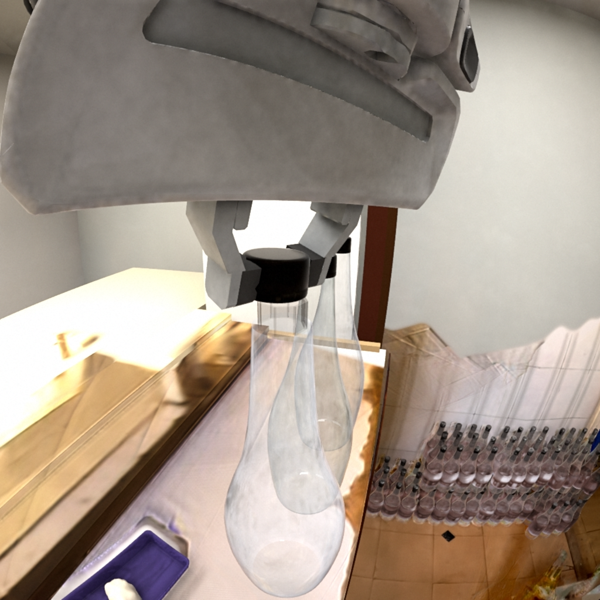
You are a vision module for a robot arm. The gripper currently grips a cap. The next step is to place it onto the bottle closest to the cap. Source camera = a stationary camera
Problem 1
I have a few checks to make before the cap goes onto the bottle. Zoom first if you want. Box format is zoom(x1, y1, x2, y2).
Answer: zoom(200, 210, 340, 350)
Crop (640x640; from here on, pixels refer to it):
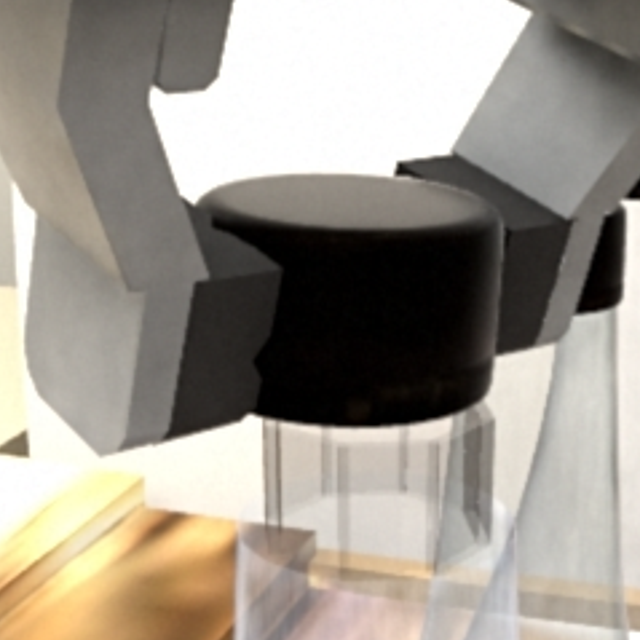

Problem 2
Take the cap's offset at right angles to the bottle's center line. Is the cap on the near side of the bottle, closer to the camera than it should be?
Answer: Yes

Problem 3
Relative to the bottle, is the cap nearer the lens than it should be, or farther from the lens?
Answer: Nearer

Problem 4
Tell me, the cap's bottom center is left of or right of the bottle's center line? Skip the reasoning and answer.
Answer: Left

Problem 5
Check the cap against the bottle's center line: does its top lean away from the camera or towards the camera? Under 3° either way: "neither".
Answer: neither

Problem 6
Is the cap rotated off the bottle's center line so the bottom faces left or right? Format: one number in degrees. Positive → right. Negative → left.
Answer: -2

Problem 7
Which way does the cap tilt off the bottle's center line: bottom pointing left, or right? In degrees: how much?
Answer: Left, 2°
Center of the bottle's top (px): [375, 407]
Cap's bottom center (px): [340, 374]
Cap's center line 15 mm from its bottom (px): [347, 226]
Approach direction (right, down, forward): [-0.02, 0.95, 0.32]
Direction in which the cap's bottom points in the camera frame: [-0.07, 0.94, 0.34]

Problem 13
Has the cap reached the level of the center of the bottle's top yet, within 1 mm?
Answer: No
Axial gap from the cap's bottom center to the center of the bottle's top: 4.6 mm
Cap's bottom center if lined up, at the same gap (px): [375, 364]
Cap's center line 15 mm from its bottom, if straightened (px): [340, 225]
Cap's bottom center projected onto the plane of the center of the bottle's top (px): [340, 418]
